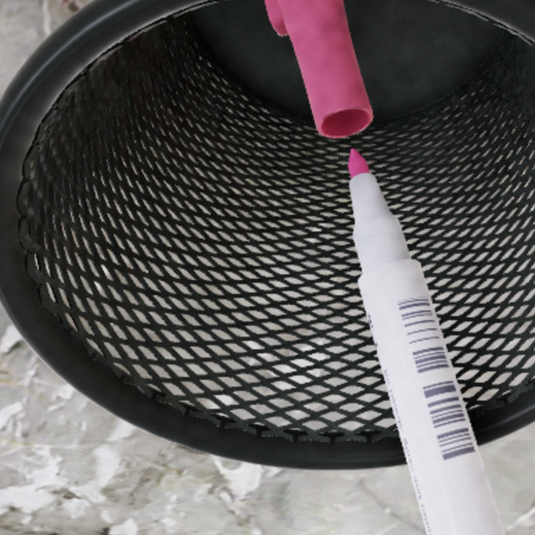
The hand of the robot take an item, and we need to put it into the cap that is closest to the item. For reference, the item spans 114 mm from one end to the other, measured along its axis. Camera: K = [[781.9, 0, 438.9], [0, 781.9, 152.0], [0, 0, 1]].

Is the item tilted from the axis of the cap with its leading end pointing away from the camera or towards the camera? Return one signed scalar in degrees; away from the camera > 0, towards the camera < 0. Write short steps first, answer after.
Leading end at (353, 149)
50 mm back along its center line: (434, 428)
If it were straight, that would be at (432, 428)
The difference has a component of 0.2 px away from the camera
At about 0.9 px/mm, that's 0.2 / 0.9 = 0.2 mm
Its rear end leans asin(0.2 / 50) = 0° that way
So: 0
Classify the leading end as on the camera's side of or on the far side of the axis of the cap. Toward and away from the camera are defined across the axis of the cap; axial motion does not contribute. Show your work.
Leading end at (353, 149), cap at (345, 122)
Gap along the axis ≈ 6.7 mm
Pushed straight in, it lands at (344, 118)
Its miss has a component of 4.2 px towards the camera
Scale that way ≈ 2.72 px/mm
Offset = 4.2 / 2.72 = 1.5 mm
So: Camera's side
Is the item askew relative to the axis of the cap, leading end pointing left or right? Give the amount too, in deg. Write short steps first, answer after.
Leading end at (353, 149)
50 mm back along its center line: (434, 428)
If it were straight, that would be at (432, 428)
The difference has a component of 2.1 px right
At about 6.59 px/mm, that's 2.1 / 6.59 = 0.3 mm
Its rear end leans asin(0.3 / 50) = 0° that way
So: 0 degrees
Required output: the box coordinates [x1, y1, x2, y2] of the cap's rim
[320, 108, 369, 136]
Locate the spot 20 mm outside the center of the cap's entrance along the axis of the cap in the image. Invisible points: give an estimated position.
(372, 218)
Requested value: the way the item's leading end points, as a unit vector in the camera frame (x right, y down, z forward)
[-0.30, -0.85, 0.43]
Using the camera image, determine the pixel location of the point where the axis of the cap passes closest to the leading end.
(354, 153)
